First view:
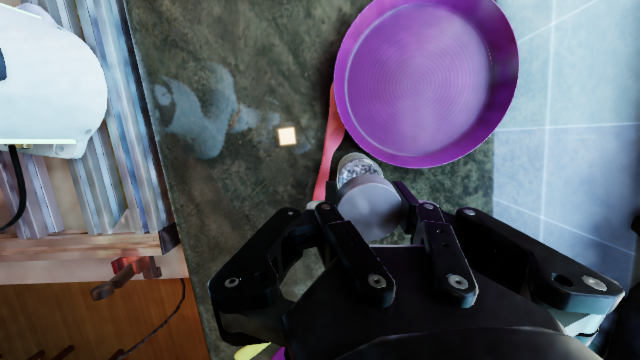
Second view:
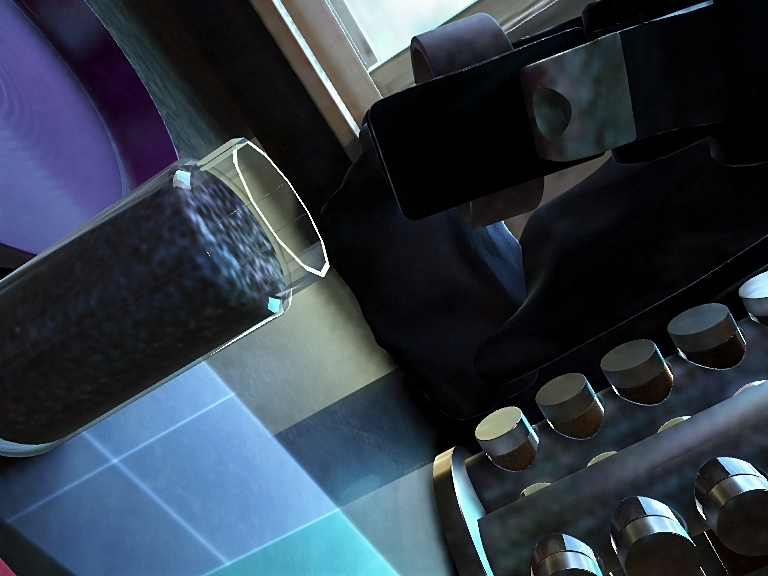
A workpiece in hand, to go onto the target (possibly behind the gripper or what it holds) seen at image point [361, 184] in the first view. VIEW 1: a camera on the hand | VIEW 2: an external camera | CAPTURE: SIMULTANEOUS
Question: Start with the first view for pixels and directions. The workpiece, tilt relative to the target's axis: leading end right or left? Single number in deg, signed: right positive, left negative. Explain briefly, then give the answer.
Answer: Leading end at [365, 202]
10 mm back along its center line: [368, 210]
If it were straight, that would be at [367, 207]
The difference has a component of 1.2 px right
At about 1.56 px/mm, that's 1.2 / 1.56 = 0.8 mm
Its tail end leans asin(0.8 / 10) = 5° that way, so its leading end points left
So: -5
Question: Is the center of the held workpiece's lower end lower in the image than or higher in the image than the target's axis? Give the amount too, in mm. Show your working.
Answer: Leading end at [365, 202], target at [361, 184]
Gap along the axis ≈ 38.3 mm
Pushed straight on, it lands at [360, 190]
Its miss has a component of 6.2 px toward the bottom of the picture
Scale that way ≈ 1.14 px/mm
Offset = 6.2 / 1.14 = 5.4 mm
So: 5.4 mm lower
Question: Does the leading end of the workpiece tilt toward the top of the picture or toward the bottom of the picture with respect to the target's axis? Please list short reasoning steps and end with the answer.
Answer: Leading end at [365, 202]
10 mm back along its center line: [368, 210]
If it were straight, that would be at [367, 207]
The difference has a component of 3.3 px toward the bottom of the picture
At about 1.48 px/mm, that's 3.3 / 1.48 = 2.2 mm
Its tail end leans asin(2.2 / 10) = 13° that way, so its leading end points toward the top of the picture
So: Up
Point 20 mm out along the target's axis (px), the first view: [363, 189]
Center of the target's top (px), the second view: [284, 207]
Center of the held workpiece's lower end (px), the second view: [440, 138]
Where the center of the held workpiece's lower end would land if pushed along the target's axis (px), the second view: [297, 227]
